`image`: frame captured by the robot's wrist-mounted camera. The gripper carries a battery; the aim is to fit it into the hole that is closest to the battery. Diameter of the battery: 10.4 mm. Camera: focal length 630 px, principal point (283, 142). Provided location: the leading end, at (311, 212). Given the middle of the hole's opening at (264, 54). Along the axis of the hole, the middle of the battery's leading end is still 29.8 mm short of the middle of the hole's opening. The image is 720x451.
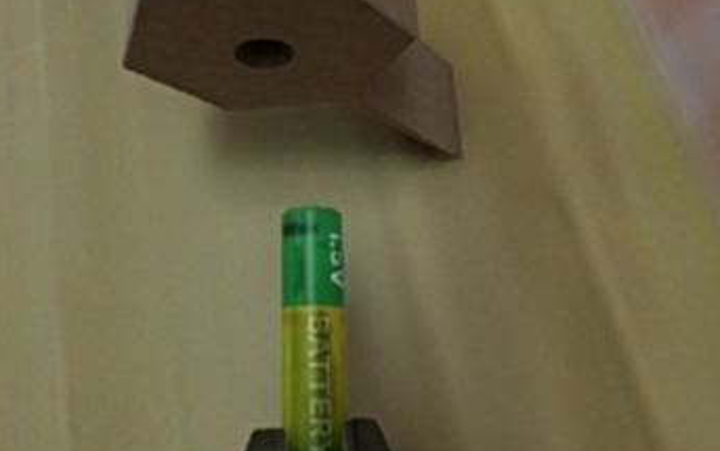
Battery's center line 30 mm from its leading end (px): (314, 402)
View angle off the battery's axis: 76.2 deg
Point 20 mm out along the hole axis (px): (264, 155)
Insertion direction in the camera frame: [-0.01, -0.94, 0.35]
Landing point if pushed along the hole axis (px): (307, 58)
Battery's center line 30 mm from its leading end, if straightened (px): (316, 402)
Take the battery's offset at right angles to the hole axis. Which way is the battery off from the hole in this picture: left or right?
right
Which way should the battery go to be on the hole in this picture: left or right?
left
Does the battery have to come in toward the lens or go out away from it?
in
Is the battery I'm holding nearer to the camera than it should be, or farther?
It's farther than it should be.
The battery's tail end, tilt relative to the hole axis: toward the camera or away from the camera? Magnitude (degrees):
Away, 0.6 deg
